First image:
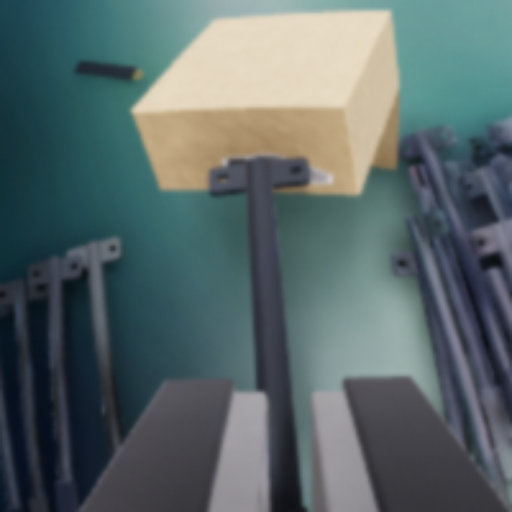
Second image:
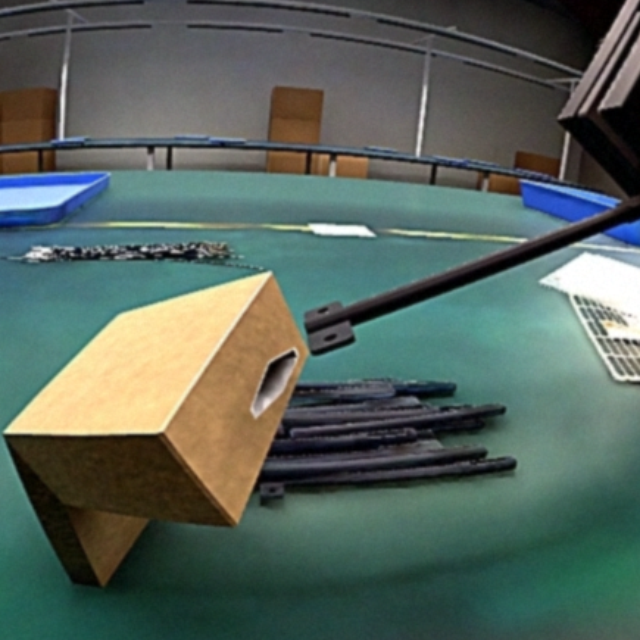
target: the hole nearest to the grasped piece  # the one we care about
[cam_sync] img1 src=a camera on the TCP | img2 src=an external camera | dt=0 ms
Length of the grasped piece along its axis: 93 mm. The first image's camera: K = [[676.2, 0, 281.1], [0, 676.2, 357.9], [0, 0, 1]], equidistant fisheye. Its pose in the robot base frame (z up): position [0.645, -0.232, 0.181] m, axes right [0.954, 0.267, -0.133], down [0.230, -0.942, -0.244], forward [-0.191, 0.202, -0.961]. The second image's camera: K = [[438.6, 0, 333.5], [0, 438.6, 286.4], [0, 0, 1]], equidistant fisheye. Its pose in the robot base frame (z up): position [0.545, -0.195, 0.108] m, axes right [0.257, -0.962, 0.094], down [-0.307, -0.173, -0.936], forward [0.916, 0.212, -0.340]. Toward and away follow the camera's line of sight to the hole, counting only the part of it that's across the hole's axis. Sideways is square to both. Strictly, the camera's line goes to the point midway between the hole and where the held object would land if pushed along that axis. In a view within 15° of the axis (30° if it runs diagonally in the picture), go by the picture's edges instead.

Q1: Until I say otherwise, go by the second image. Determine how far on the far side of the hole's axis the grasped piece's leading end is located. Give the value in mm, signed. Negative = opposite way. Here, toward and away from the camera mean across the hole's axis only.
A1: -3.2
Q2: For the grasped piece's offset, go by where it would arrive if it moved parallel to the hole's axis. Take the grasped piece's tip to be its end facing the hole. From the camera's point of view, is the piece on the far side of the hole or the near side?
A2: The near side
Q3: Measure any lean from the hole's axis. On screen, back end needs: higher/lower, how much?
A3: Lower, 8.7°
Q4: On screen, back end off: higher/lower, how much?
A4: Higher, 8.7°
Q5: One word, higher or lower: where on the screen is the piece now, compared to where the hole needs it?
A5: higher
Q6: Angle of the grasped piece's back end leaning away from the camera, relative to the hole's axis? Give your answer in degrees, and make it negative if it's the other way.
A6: 19.4
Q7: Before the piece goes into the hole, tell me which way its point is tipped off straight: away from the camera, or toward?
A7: Toward
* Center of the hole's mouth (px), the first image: (276, 168)
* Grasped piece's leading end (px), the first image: (257, 163)
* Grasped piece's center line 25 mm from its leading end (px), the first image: (264, 255)
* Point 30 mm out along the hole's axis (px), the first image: (222, 270)
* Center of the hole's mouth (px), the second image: (276, 377)
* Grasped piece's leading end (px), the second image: (306, 331)
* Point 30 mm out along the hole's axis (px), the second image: (436, 348)
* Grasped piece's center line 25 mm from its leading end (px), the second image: (441, 283)
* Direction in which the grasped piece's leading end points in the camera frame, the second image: [-0.94, 0.33, -0.02]
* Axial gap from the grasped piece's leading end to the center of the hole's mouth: 9.2 mm
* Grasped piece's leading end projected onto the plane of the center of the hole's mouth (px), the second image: (260, 340)
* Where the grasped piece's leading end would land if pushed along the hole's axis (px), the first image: (273, 136)
